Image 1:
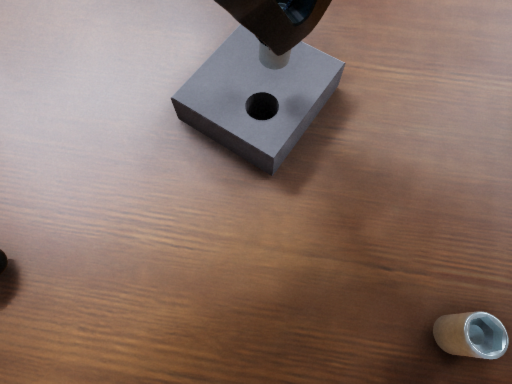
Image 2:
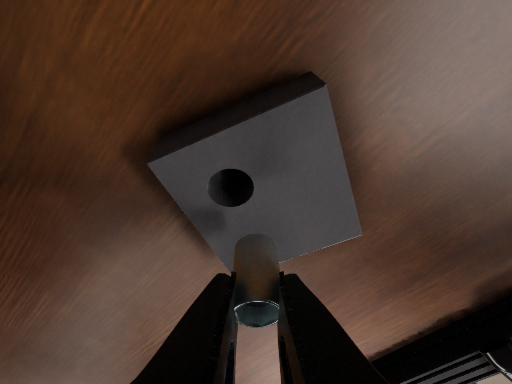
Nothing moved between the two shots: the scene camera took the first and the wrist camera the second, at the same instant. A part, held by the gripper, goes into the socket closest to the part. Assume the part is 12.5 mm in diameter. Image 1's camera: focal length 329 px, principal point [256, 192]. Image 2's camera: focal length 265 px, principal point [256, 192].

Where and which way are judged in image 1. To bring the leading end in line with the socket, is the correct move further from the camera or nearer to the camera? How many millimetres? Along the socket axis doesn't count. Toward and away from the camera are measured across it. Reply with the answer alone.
11.3 mm nearer
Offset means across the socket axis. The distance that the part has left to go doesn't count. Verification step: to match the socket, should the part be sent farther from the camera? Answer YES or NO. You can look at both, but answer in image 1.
NO
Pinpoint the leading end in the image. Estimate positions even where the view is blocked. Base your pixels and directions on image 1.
[273, 57]
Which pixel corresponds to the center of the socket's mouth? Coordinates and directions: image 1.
[262, 105]
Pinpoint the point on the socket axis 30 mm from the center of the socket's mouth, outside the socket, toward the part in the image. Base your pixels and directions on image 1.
[263, 53]
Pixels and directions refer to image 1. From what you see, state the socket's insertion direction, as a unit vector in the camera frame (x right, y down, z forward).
[0.01, 0.37, 0.93]
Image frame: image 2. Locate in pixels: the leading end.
[256, 247]
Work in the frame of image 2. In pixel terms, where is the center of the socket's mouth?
[230, 188]
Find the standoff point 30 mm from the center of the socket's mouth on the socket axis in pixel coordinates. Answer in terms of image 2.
[231, 263]
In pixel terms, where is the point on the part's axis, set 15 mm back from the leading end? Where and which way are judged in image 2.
[257, 293]
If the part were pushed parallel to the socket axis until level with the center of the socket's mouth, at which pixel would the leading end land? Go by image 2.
[252, 211]
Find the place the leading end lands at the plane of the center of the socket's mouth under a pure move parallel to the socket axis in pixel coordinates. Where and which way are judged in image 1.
[272, 85]
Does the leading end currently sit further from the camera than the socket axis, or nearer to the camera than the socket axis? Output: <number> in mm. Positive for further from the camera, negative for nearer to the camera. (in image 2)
10.1
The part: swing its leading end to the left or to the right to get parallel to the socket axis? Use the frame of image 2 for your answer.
Left
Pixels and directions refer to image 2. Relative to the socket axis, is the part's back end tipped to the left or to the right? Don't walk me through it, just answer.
Left
